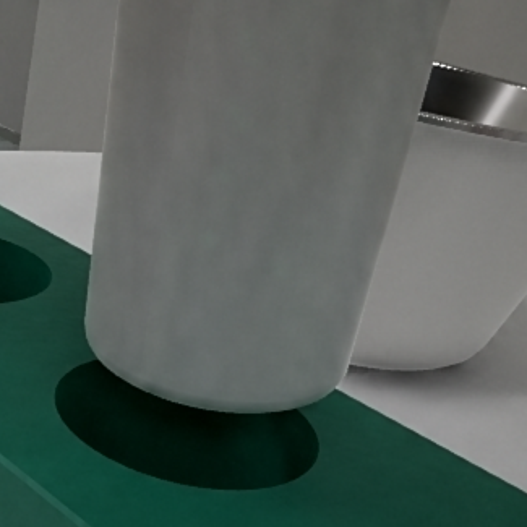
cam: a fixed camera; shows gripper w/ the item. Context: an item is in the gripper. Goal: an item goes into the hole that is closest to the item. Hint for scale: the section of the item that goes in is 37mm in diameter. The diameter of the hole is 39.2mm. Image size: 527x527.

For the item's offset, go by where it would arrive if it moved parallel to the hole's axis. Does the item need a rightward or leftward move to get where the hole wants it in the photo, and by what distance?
Leftward, 1 mm

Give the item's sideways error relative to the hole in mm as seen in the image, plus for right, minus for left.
+1 mm

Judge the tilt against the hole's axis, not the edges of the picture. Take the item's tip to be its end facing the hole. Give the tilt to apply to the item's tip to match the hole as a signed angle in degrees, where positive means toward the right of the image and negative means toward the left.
-3.1°

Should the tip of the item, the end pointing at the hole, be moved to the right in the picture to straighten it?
No

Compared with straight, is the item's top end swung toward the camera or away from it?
The top end is swung toward the camera.

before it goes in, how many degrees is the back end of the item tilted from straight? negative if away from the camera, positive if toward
+2.6°

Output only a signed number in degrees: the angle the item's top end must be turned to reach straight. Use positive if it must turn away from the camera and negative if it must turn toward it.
2.6

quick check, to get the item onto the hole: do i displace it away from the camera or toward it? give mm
toward the camera, 1 mm

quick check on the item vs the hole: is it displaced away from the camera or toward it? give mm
away from the camera, 1 mm
